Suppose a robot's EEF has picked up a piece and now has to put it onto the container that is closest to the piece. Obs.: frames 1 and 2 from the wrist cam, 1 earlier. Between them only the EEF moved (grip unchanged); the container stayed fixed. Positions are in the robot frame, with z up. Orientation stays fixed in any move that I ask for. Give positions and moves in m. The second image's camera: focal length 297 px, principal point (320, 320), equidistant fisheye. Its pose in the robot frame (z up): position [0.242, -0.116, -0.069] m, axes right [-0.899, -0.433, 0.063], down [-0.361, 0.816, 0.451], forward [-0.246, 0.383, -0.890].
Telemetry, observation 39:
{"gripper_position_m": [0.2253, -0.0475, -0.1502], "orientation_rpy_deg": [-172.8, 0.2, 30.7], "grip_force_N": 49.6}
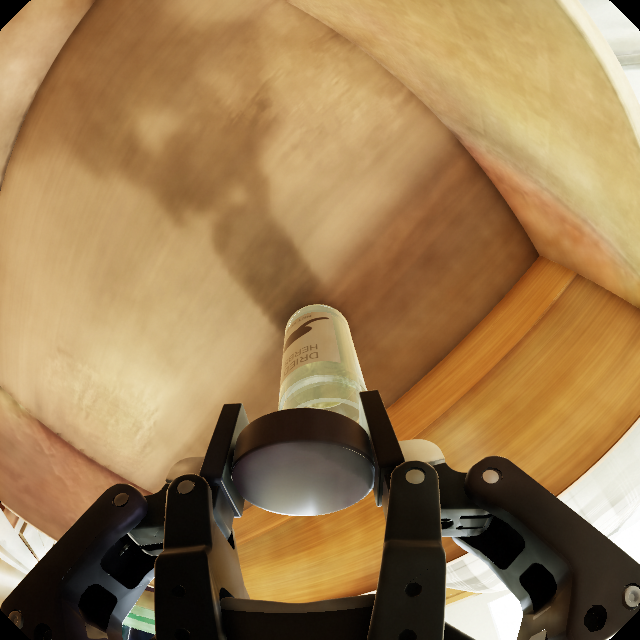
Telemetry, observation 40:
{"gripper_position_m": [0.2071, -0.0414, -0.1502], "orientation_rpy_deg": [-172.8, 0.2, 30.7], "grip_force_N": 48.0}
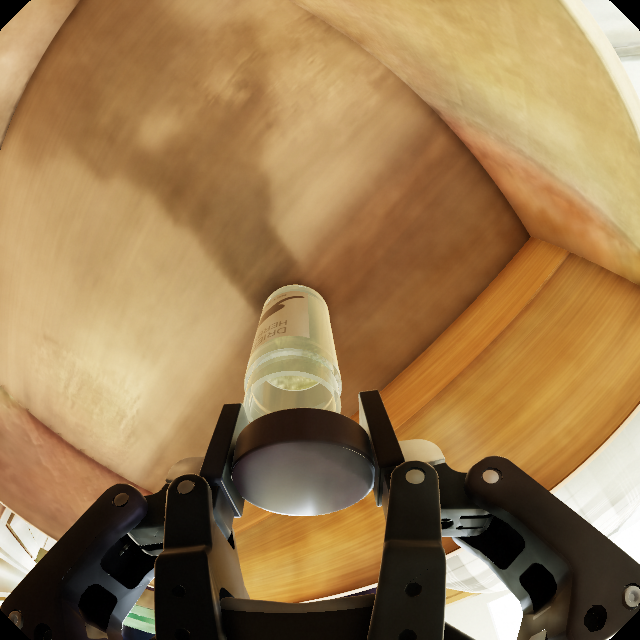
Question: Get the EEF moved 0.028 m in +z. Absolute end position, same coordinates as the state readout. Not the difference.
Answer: [0.2071, -0.0414, -0.1222]
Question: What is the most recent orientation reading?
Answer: [-172.8, 0.2, 30.7]
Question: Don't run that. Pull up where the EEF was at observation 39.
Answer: [0.2253, -0.0475, -0.1502]
